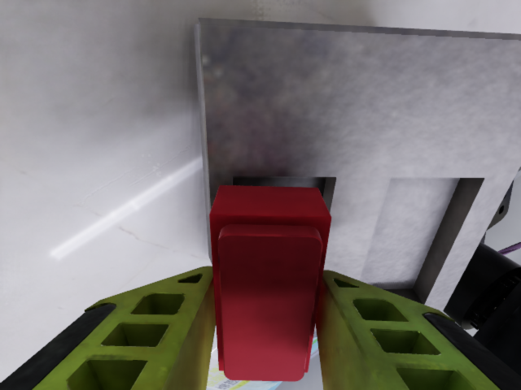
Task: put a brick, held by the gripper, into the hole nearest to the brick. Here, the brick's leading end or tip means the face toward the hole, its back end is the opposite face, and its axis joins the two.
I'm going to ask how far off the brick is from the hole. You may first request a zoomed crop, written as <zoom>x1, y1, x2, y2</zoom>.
<zoom>110, 110, 380, 380</zoom>
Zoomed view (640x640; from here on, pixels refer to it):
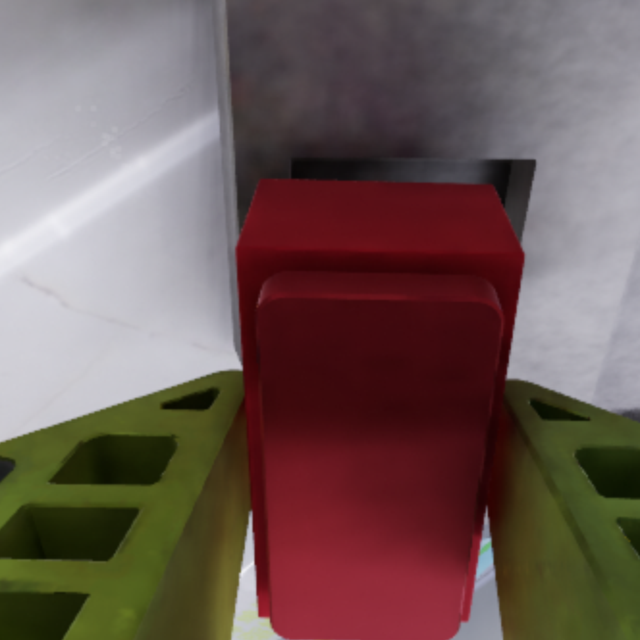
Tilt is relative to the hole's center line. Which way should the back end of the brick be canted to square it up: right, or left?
It should be canted right.
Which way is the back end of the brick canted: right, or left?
It's canted left.
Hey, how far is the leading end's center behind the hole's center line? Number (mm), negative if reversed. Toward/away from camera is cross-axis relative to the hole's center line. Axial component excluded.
-3.2
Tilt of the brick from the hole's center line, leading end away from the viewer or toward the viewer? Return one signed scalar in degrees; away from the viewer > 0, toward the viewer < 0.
5
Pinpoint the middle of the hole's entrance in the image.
(398, 339)
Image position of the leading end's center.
(368, 368)
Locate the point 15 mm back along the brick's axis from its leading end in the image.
(370, 441)
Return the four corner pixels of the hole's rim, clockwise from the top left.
(289, 157), (537, 159), (477, 471), (292, 477)
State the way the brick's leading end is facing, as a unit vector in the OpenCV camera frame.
[0.00, -0.43, 0.90]
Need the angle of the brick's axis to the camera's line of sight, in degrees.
39
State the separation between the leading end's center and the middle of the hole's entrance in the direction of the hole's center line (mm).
9.1
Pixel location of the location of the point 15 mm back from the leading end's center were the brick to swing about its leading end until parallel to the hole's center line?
(378, 446)
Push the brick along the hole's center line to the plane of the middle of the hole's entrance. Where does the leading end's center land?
(364, 330)
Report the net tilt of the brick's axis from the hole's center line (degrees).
6
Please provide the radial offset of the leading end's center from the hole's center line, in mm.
6.3
